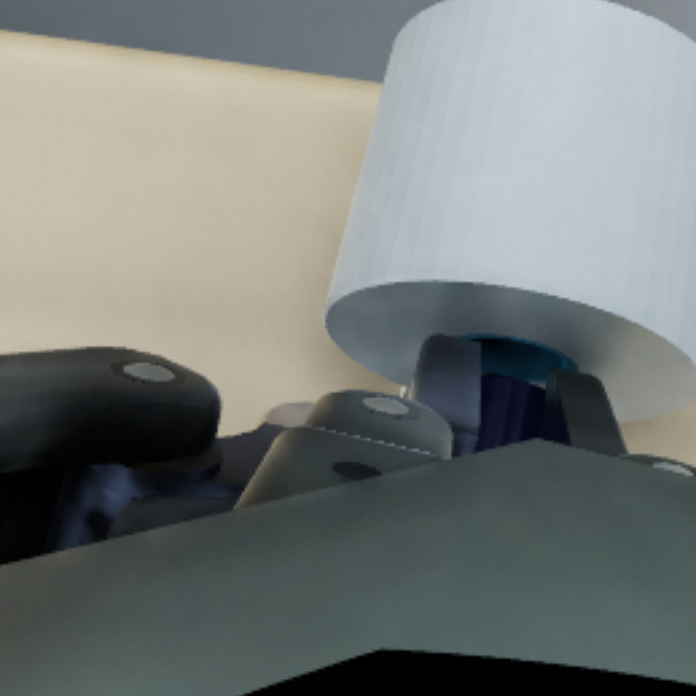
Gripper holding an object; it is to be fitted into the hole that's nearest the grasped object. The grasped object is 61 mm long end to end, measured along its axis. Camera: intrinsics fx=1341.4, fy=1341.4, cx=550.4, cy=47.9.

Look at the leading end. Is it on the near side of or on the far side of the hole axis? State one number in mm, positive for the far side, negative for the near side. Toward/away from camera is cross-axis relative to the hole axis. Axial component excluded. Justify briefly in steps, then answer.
Leading end at (506, 391), hole at (512, 359)
Gap along the axis ≈ 2.8 mm
Pushed straight in, it lands at (510, 367)
Its miss has a component of 8.3 px to the far side
Scale that way ≈ 2.83 px/mm
Offset = 8.3 / 2.83 = 2.9 mm
=> 2.9

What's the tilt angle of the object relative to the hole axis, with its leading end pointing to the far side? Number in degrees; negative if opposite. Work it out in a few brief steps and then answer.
If it were straight, the object would be seen about 73° from end-on
It's seen about 74° from end-on
Its tail end leans 74 - 73 = 1° to the far side, so its leading end points to the near side
=> -1

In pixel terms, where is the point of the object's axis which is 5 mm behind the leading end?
(498, 434)

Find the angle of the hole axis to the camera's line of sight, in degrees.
71 degrees

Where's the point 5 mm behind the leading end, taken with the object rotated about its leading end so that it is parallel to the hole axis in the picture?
(498, 433)
